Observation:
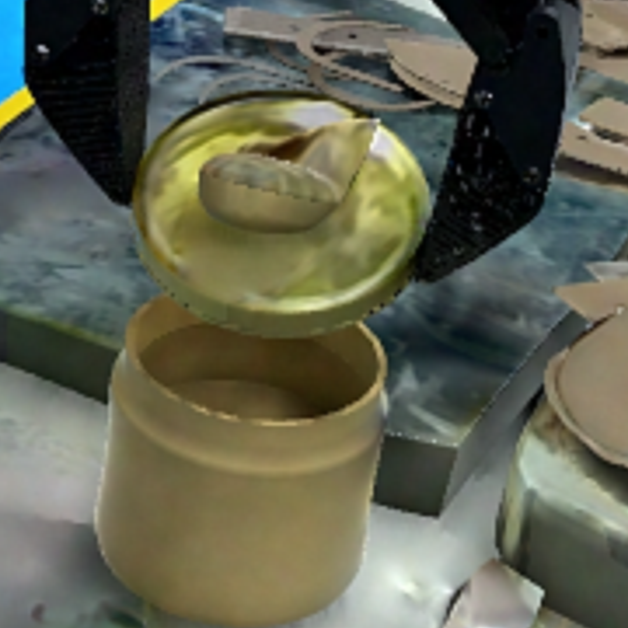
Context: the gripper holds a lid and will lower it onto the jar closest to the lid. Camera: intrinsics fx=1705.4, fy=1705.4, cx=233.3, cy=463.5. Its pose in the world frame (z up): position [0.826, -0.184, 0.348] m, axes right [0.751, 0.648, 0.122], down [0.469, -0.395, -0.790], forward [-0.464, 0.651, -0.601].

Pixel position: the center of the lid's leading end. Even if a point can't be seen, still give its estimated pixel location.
(279,219)
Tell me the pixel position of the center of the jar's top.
(256,347)
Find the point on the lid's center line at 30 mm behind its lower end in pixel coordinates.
(285,145)
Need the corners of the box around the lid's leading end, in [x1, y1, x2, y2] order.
[130, 111, 427, 338]
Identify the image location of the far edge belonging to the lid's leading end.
(293,112)
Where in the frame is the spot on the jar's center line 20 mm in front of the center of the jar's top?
(265,290)
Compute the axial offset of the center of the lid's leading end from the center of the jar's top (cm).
4.4 cm
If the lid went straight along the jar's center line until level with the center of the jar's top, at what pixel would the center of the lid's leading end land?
(259,348)
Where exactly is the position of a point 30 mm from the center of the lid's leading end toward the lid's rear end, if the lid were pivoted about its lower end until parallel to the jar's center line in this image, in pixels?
(295,123)
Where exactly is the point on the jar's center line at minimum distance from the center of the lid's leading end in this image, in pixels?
(276,218)
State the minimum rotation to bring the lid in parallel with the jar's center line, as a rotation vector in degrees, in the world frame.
[-18, -9, 0]
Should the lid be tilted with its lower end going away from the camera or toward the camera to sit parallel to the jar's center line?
Toward
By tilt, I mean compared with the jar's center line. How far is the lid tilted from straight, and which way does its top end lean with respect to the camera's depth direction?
20 degrees, top end toward the camera
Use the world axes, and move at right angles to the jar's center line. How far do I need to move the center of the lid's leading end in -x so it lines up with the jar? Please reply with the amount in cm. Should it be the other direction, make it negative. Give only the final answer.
0.1
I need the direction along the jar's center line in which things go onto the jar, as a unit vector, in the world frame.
[0.00, 0.00, -1.00]
